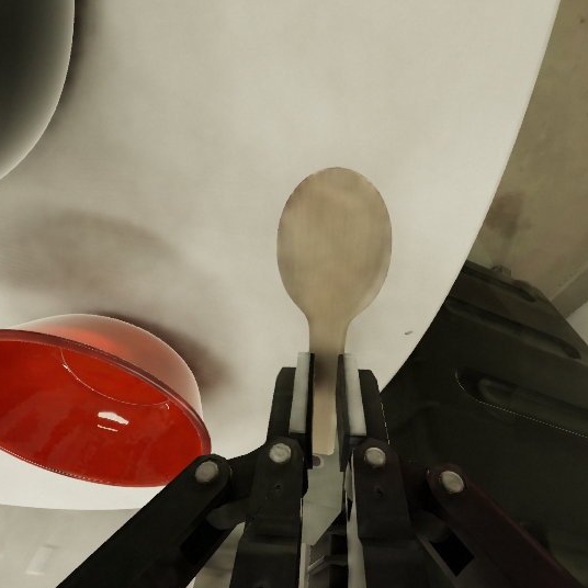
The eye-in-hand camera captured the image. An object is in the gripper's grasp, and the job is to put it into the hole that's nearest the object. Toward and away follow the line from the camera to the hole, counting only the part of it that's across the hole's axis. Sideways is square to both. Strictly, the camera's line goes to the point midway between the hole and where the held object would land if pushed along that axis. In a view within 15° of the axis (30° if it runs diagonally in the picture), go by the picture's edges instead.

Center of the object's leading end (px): x=319, y=450
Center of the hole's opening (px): x=308, y=459
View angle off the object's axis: 30 deg
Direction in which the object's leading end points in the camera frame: [-0.01, 0.77, 0.63]
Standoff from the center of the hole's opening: 18.5 mm
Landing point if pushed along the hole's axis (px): x=310, y=467
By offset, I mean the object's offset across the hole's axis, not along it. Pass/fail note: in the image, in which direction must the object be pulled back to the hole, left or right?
Left
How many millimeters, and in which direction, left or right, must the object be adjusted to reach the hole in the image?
3.4 mm, left
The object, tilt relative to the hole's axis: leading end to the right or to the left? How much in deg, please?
Right, 13 deg
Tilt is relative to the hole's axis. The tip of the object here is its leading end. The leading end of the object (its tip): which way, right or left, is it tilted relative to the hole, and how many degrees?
Right, 13°
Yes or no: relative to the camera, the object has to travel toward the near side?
No
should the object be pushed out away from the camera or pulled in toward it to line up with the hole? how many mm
pushed out away from the camera, 3.6 mm
